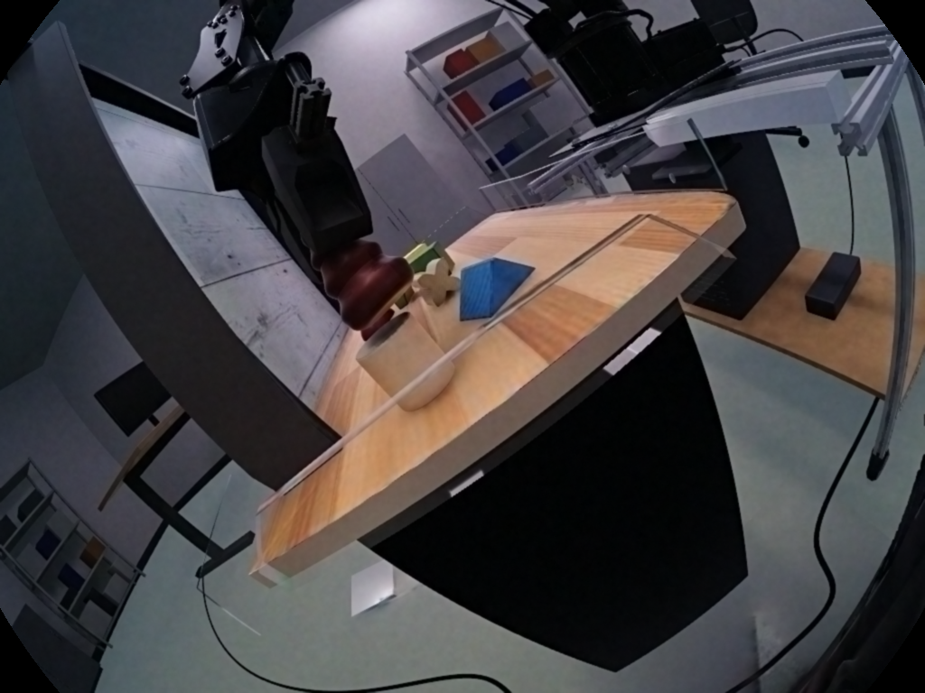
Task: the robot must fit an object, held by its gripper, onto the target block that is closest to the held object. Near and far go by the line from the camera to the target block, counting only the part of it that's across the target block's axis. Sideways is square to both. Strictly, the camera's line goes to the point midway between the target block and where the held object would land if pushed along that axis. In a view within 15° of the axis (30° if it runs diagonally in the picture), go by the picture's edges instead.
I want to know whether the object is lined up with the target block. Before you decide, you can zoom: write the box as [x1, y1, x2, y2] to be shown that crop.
[320, 200, 540, 420]
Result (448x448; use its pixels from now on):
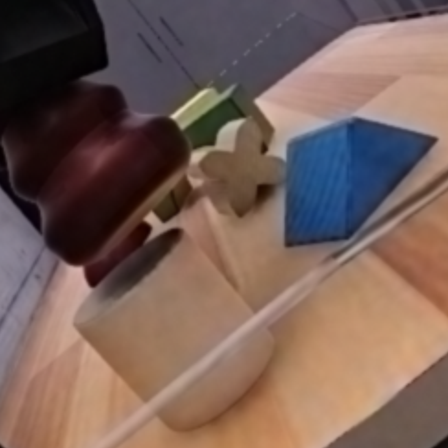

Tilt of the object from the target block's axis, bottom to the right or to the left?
right

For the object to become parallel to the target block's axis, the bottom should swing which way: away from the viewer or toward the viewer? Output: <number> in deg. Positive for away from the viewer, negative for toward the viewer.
13
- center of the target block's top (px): (125, 273)
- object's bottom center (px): (140, 214)
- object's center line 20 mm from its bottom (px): (66, 140)
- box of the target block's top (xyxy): [70, 225, 182, 325]
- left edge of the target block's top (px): (70, 322)
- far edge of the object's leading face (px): (144, 219)
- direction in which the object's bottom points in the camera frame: [0.71, 0.70, 0.13]
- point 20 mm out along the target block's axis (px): (58, 194)
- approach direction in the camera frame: [0.59, 0.73, 0.35]
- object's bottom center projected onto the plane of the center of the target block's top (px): (165, 243)
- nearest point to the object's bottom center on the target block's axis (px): (100, 245)
